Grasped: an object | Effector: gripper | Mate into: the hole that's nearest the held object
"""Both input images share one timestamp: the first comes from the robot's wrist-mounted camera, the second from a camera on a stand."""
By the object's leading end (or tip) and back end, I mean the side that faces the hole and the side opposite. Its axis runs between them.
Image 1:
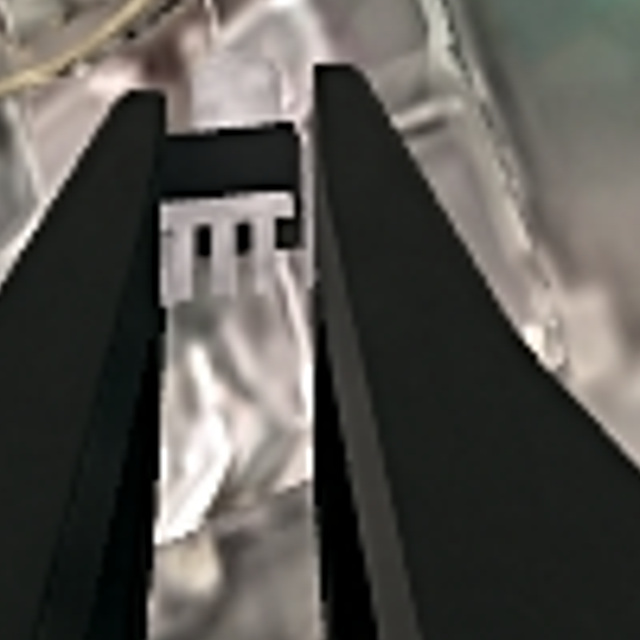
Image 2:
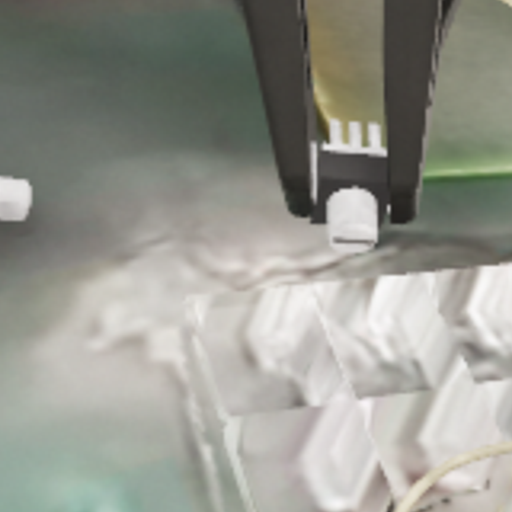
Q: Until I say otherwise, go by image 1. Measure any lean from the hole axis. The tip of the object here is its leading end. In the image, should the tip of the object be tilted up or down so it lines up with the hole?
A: up
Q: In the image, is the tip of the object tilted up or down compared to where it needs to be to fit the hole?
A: down
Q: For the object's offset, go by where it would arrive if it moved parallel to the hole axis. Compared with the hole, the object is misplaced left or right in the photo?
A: Left
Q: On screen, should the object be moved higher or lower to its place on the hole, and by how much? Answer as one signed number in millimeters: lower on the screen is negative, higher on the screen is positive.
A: +1.0 mm
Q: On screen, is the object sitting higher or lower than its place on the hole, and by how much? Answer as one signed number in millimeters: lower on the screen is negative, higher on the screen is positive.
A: -1.0 mm
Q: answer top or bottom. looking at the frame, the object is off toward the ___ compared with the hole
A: bottom
